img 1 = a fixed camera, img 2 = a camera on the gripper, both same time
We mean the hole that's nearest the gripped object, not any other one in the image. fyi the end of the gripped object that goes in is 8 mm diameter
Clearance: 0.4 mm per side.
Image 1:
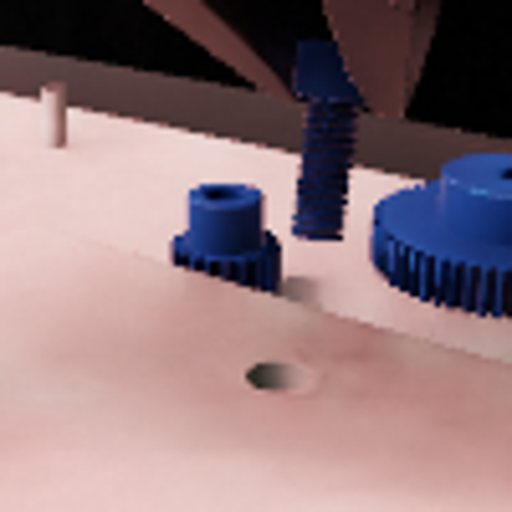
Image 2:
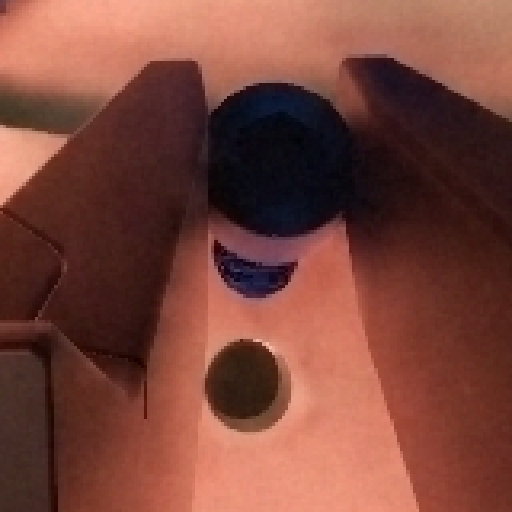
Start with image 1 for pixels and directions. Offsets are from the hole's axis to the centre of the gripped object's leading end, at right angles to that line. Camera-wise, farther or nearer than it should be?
Farther
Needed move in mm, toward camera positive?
11.5 mm
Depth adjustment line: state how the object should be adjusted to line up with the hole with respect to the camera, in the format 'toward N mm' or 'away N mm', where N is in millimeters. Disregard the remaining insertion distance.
toward 11.5 mm
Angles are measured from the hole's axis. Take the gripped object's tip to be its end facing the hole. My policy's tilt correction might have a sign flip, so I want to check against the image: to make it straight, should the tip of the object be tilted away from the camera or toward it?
The tip should be tilted away from the camera.
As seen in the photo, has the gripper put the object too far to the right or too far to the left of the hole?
It has put it too far to the right.
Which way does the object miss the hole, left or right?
right
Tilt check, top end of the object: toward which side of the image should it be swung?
Left
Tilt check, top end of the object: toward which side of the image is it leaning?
Right
